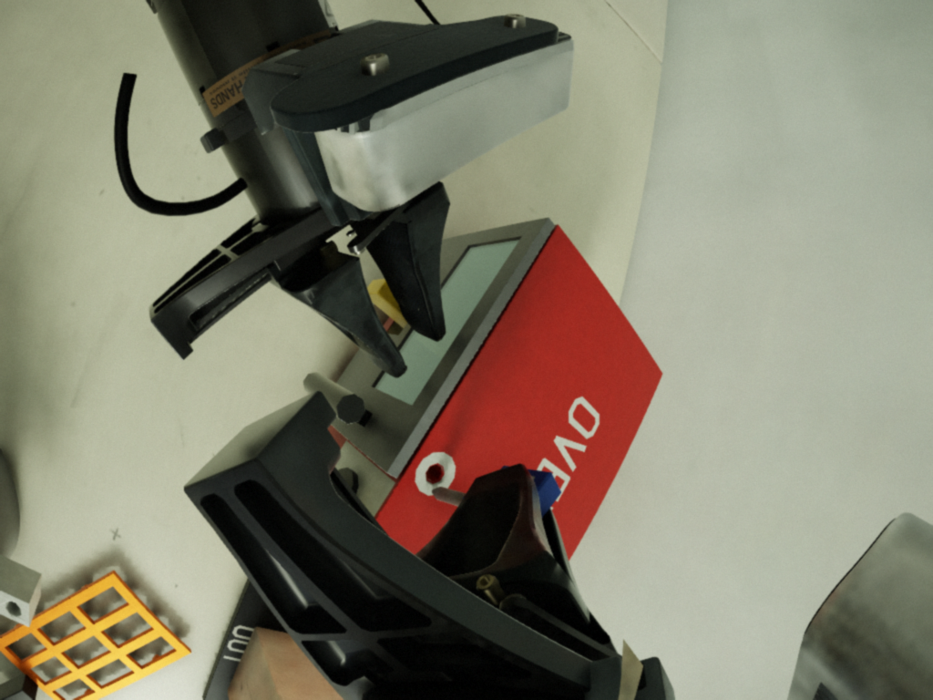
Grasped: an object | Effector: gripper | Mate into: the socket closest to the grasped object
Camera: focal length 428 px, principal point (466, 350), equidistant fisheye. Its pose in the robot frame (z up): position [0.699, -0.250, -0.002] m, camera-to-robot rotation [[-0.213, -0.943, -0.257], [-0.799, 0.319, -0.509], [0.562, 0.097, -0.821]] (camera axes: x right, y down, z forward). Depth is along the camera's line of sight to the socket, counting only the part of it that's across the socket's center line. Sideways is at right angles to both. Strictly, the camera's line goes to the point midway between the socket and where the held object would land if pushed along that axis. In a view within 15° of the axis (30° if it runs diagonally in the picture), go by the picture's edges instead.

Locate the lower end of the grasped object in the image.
(433, 491)
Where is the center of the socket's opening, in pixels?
(435, 474)
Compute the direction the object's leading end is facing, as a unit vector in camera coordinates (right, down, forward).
[-0.63, 0.09, 0.78]
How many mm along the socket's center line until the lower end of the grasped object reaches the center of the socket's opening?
1 mm
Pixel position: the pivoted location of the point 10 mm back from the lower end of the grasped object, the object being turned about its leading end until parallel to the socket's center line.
(445, 500)
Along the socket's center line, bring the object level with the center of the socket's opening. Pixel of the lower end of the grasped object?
(432, 490)
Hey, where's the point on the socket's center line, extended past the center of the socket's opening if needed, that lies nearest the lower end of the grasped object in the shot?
(437, 474)
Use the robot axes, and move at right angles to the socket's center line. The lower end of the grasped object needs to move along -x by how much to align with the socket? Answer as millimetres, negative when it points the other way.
-7
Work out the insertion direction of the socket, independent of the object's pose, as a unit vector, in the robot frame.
[0.00, 0.00, -1.00]
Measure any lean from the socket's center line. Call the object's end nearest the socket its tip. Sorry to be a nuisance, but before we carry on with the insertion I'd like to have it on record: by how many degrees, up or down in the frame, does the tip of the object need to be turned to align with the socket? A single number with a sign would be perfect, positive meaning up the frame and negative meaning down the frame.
+11°
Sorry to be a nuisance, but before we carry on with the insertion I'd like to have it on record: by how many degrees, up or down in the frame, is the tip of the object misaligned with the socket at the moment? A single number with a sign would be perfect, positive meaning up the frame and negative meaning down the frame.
-11°
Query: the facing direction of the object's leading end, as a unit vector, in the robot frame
[-0.15, 0.13, -0.98]
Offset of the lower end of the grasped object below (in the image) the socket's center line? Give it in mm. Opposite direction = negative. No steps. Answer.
7
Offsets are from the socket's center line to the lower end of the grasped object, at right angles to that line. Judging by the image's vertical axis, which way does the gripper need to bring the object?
Up
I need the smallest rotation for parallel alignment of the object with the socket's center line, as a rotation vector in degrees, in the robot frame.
[-8, -9, 0]
